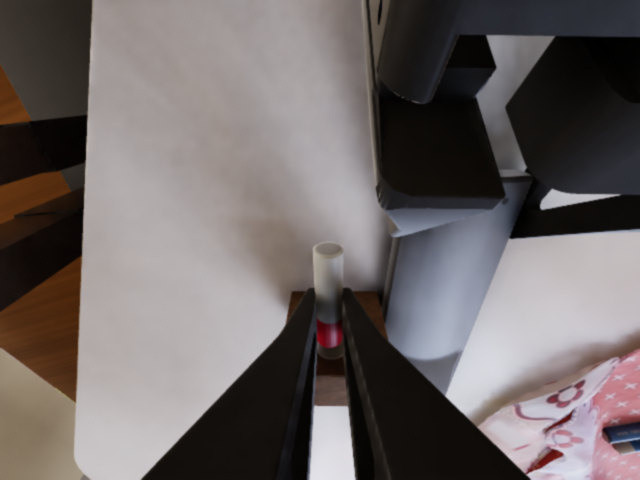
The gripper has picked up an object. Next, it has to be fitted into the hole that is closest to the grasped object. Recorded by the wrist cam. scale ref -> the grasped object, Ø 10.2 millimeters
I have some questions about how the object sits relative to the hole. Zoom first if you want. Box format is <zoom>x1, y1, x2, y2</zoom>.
<zoom>280, 270, 420, 410</zoom>
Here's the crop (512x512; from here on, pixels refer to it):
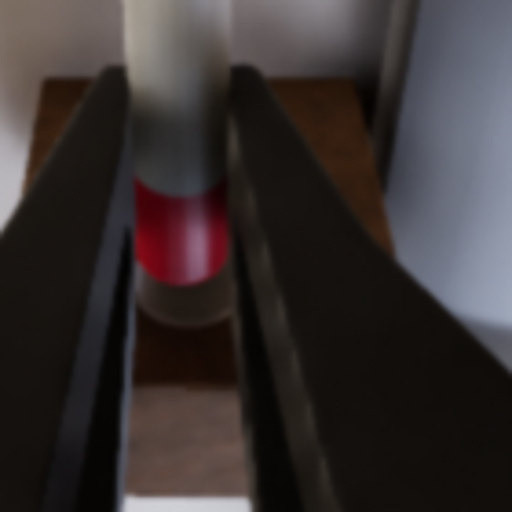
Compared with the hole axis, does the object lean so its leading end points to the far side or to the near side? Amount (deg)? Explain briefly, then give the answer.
Leading end at (182, 257)
30 mm back along its center line: (178, 44)
If it were straight, that would be at (179, 43)
The difference has a component of 1.6 px to the near side
At about 6.23 px/mm, that's 1.6 / 6.23 = 0.3 mm
Its tail end leans asin(0.3 / 30) = 1° that way, so its leading end points to the far side
Answer: Far side, 1°
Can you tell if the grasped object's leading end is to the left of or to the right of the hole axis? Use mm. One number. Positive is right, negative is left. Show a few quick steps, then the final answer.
Leading end at (182, 257), hole at (188, 275)
Gap along the axis ≈ 4.7 mm
Pushed straight in, it lands at (182, 286)
Its miss has a component of 6.0 px left
Scale that way ≈ 8.66 px/mm
Offset = 6.0 / 8.66 = 0.7 mm
Answer: -0.7
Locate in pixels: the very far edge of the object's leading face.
(181, 222)
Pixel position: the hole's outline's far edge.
(187, 232)
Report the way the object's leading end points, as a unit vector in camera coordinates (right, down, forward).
[0.03, 0.87, 0.49]
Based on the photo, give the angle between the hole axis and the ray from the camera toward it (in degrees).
40°
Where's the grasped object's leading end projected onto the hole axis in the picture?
(188, 246)
